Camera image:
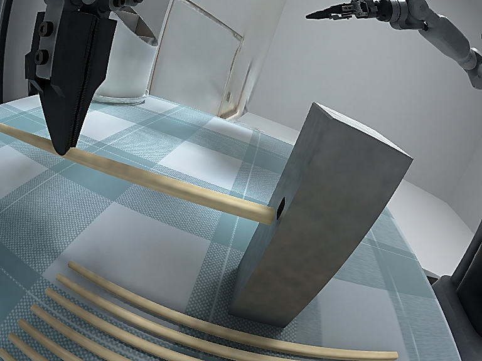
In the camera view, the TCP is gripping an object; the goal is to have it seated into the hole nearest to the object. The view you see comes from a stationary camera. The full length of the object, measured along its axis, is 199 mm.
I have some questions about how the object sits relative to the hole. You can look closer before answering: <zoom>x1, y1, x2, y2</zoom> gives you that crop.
<zoom>190, 170, 330, 310</zoom>
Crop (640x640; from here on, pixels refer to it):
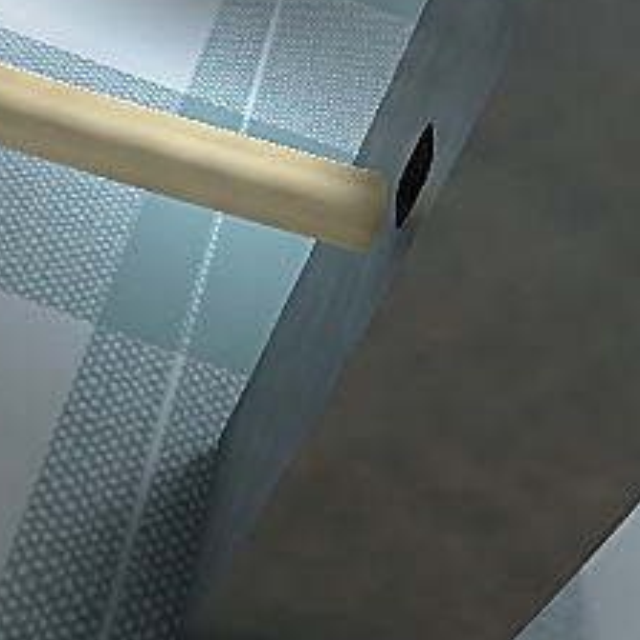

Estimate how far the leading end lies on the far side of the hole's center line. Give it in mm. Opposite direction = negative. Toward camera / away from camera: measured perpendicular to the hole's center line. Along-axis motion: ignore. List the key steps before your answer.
Leading end at (377,214), hole at (414,175)
Gap along the axis ≈ 1.8 mm
Pushed straight in, it lands at (398,221)
Its miss has a component of 0.3 px closer to the camera
Scale that way ≈ 2.62 px/mm
Offset = 0.3 / 2.62 = 0.1 mm
So: -0.1

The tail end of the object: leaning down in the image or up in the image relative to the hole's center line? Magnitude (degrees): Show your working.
Leading end at (377,214)
20 mm back along its center line: (140,146)
If it were straight, that would be at (145,132)
The difference has a component of 14.7 px down in the image
At about 12.35 px/mm, that's 14.7 / 12.35 = 1.2 mm
Its tail end leans asin(1.2 / 20) = 3° that way, so its leading end points up in the image
So: down, 3°

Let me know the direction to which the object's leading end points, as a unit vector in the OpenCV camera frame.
[0.96, 0.28, 0.01]

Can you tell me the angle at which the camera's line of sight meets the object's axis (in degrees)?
80°

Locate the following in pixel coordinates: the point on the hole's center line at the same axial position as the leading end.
(393,168)
